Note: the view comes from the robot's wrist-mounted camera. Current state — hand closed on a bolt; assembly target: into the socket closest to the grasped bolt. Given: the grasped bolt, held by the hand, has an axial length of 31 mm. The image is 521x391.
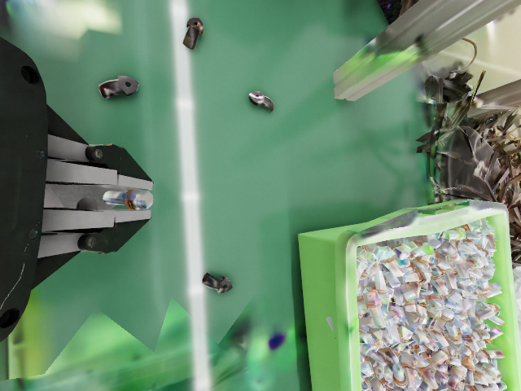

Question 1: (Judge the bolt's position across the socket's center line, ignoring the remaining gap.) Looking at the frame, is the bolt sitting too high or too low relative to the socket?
Too high
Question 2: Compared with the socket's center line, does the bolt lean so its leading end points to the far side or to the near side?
Near side
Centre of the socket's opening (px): [87, 207]
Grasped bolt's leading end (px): [107, 197]
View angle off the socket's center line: 37.4 deg
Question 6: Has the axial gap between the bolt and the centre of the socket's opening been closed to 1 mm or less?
No
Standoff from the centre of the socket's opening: 18 mm
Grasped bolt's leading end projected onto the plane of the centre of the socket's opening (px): [88, 196]
